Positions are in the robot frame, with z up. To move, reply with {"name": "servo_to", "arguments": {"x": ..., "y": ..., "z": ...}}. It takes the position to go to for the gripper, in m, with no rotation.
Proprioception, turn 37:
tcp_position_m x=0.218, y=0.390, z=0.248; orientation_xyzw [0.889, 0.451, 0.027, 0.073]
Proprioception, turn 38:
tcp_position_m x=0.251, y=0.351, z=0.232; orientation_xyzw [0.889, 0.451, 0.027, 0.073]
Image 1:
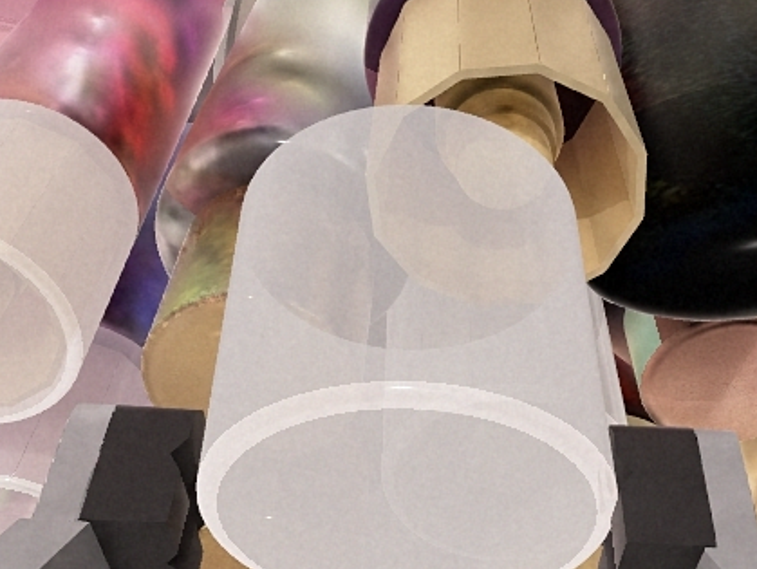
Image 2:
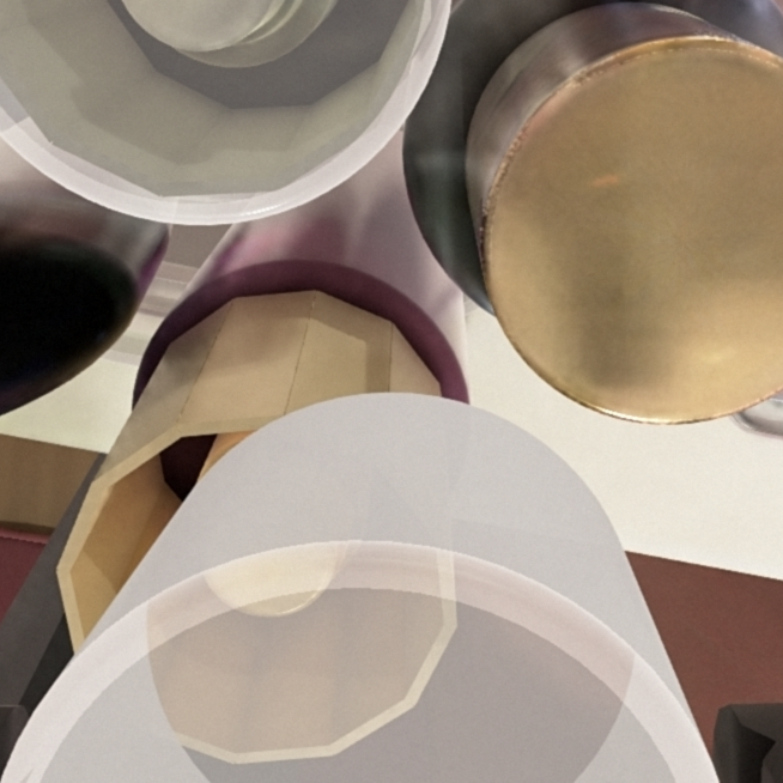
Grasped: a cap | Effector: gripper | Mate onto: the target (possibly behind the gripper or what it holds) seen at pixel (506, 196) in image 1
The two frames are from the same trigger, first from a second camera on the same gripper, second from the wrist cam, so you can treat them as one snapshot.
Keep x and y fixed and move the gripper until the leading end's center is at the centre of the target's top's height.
{"name": "servo_to", "arguments": {"x": 0.251, "y": 0.351, "z": 0.222}}

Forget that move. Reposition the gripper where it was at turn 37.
{"name": "servo_to", "arguments": {"x": 0.218, "y": 0.390, "z": 0.248}}
